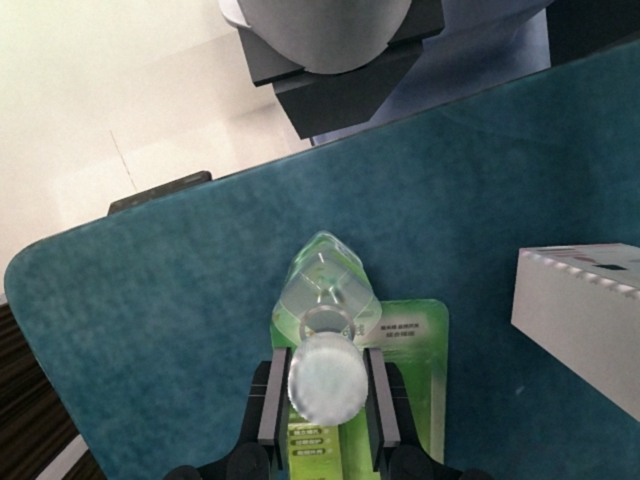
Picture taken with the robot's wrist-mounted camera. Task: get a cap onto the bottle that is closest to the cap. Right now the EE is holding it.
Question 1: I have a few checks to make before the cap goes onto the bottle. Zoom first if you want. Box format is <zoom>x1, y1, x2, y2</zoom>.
<zoom>240, 260, 410, 430</zoom>
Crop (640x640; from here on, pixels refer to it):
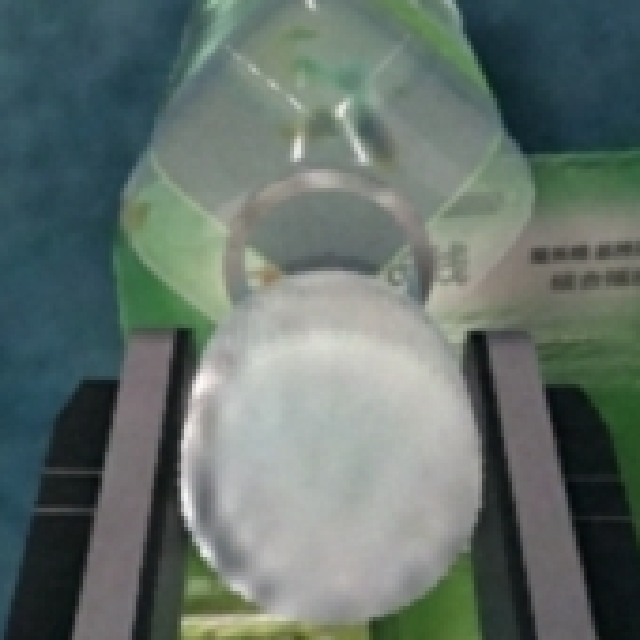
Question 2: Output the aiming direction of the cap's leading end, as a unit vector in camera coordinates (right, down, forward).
[0.01, -0.05, 1.00]
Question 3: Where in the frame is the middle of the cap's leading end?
(328, 401)
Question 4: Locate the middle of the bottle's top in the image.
(328, 269)
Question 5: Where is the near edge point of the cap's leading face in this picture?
(325, 268)
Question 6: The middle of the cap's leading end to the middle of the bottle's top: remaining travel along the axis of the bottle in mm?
36.5 mm
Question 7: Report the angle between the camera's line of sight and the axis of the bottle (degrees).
29 deg
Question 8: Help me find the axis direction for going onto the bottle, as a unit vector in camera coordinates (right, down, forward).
[0.01, -0.20, 0.98]
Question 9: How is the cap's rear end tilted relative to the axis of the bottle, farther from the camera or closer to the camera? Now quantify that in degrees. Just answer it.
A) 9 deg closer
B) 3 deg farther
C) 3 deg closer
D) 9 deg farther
A
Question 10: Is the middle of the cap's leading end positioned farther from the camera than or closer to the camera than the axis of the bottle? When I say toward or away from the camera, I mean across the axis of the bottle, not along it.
closer
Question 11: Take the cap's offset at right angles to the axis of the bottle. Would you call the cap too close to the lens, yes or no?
Yes
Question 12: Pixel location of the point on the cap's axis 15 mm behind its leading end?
(331, 470)
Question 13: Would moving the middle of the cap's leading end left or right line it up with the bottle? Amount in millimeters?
right, 0.4 mm
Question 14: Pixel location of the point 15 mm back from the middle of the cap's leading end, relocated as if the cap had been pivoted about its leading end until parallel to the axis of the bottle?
(330, 490)
